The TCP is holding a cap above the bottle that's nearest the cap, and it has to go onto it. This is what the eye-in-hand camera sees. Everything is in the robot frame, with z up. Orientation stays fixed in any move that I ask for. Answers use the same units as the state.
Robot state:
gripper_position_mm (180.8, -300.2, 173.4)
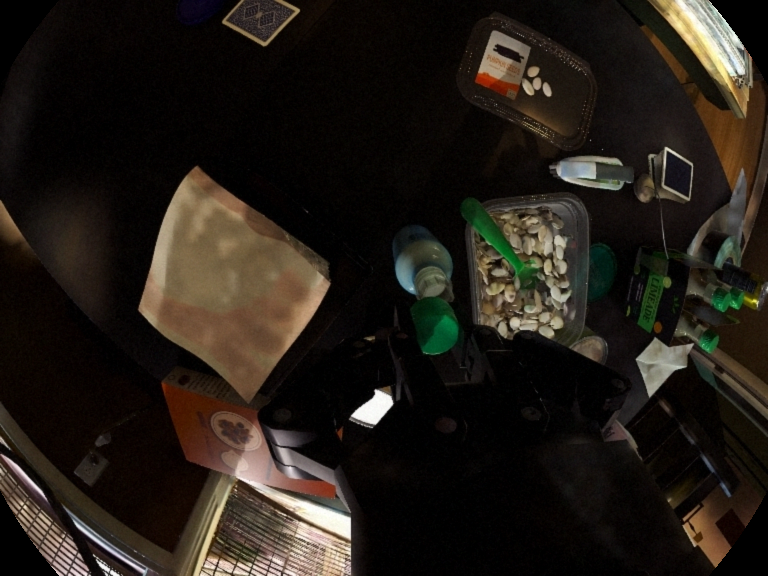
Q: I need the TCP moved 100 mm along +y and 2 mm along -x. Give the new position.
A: (178.8, -200.2, 173.4)
